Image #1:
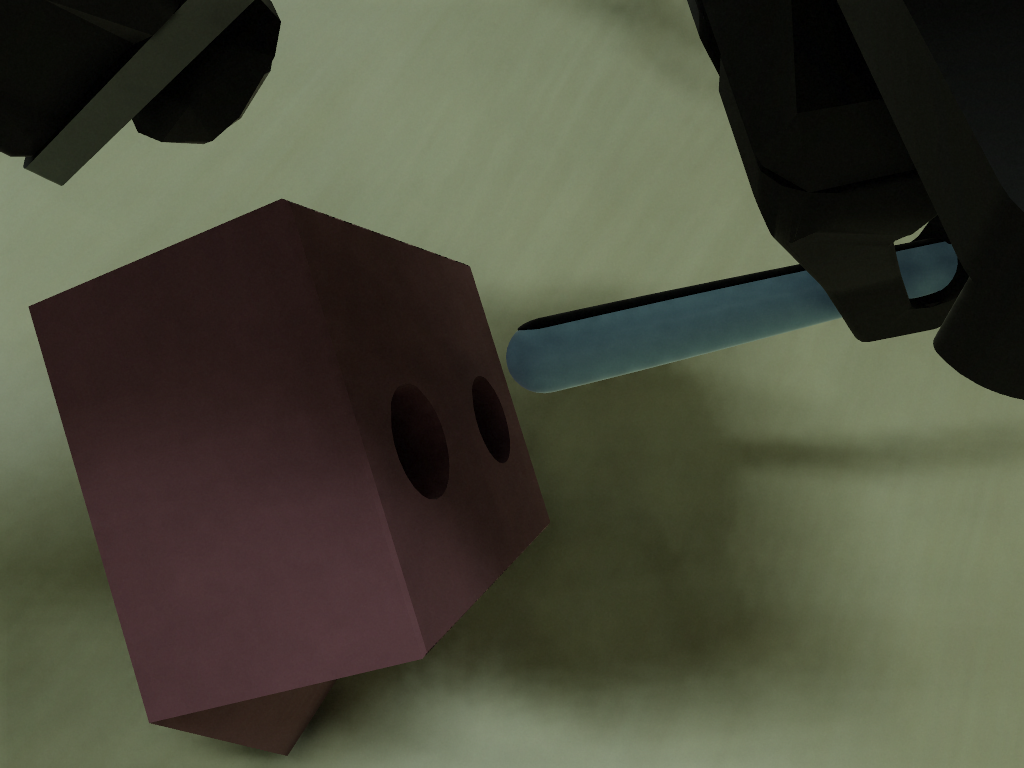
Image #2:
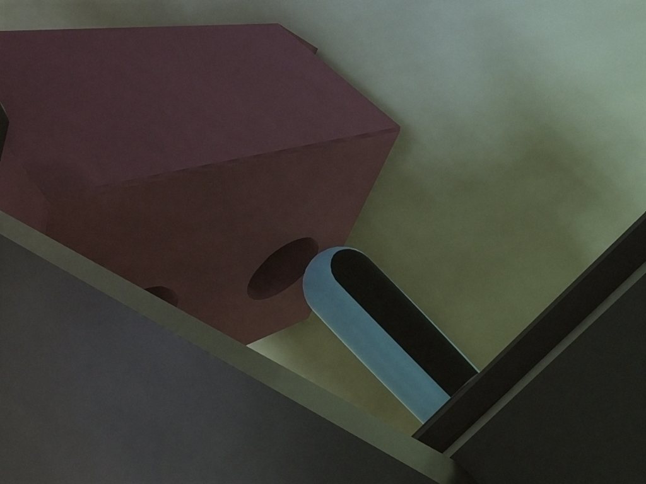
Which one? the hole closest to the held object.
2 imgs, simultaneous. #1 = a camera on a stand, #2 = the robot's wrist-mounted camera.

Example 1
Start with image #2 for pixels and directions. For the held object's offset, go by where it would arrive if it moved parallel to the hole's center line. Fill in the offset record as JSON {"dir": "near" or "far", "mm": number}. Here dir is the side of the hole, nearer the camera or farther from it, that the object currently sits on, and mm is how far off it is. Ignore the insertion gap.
{"dir": "near", "mm": 6}

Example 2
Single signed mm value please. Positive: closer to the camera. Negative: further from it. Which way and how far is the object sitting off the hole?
6

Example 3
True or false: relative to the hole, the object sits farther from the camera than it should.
False

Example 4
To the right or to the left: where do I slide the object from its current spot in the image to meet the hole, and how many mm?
To the left, 6 mm

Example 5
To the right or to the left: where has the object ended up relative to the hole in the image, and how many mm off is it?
To the right, 6 mm

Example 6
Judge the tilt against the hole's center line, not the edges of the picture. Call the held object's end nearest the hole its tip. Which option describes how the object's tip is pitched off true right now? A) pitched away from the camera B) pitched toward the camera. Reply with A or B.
B

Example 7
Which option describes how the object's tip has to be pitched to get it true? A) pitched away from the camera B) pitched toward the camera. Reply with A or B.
A
